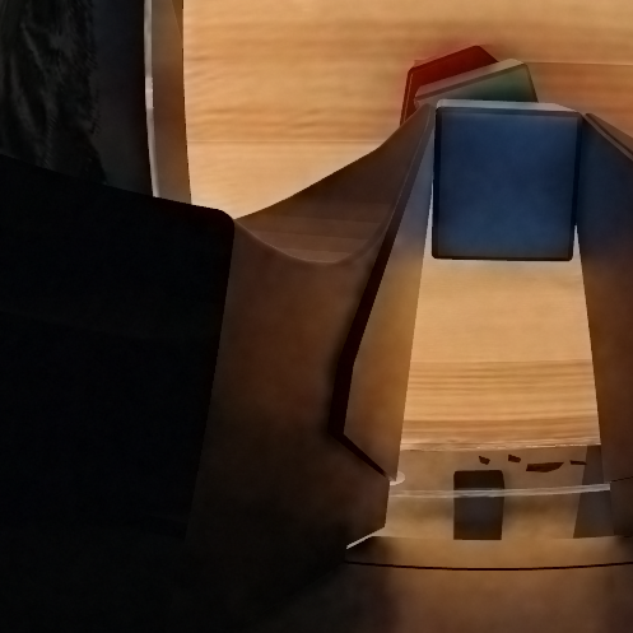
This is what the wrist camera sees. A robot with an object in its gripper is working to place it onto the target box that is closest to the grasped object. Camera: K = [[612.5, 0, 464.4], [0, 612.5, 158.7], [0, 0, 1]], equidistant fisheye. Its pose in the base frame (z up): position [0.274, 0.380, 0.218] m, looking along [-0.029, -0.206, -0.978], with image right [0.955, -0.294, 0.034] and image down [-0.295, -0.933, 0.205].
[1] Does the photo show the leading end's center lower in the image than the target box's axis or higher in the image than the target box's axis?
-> lower
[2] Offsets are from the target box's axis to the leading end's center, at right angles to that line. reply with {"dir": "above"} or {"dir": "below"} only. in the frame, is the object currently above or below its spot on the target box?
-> {"dir": "below"}
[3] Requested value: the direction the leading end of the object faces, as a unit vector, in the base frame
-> [-0.01, -0.05, -1.00]
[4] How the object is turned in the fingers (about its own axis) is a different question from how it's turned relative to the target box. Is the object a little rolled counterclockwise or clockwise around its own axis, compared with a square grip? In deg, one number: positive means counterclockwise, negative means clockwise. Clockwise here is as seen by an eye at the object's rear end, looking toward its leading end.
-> 1
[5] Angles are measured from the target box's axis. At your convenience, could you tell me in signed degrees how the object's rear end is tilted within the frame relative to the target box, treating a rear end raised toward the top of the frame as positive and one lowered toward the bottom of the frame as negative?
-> +3°
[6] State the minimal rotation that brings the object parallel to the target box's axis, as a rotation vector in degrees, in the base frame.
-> [3, -1, 0]
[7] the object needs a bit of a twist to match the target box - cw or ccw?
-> ccw
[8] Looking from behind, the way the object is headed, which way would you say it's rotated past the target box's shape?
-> Clockwise.
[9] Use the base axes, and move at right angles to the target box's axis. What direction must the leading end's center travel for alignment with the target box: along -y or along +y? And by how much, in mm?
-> +y, 6.3 mm
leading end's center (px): (495, 165)
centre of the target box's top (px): (487, 136)
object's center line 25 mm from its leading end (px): (505, 185)
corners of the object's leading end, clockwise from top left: (437, 98), (558, 103), (550, 228), (433, 225)
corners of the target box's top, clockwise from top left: (411, 97), (527, 61), (559, 173), (447, 207)
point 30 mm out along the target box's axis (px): (497, 161)
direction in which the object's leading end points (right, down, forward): [-0.03, -0.15, 0.99]
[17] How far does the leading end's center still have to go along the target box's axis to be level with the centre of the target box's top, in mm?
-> Unclear when looking along the axis: about 0 to 15 mm. A side view would settle it.
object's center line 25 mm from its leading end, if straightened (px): (506, 192)
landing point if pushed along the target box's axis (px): (493, 160)
